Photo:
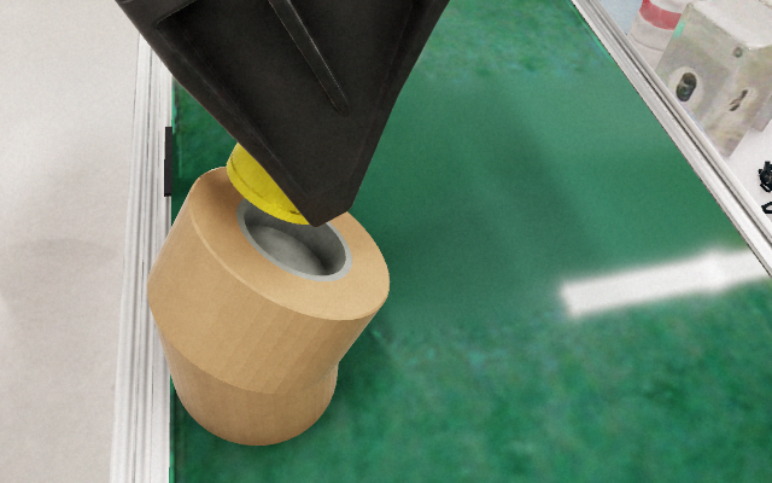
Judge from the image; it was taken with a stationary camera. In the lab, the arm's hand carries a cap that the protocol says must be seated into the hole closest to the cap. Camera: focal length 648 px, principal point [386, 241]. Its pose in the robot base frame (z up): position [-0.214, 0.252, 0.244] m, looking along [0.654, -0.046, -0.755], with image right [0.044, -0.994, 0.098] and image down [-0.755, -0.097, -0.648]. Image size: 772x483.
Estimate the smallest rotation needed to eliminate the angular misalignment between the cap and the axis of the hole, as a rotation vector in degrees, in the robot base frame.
[0, -1, 0]
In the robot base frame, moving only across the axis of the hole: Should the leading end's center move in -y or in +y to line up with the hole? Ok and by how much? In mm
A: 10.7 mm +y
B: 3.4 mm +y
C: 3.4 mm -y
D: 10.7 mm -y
D
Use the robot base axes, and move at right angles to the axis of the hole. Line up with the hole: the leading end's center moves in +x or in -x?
-x
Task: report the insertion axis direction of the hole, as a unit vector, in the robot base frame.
[-0.27, 0.42, -0.87]
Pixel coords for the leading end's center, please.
[277, 188]
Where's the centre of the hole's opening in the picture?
[296, 235]
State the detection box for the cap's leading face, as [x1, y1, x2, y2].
[225, 153, 325, 225]
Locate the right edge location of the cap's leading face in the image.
[325, 216]
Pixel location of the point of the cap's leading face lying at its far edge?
[291, 168]
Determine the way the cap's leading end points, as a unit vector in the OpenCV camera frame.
[-0.52, 0.73, 0.44]
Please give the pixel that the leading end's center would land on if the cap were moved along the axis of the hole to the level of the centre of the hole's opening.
[261, 216]
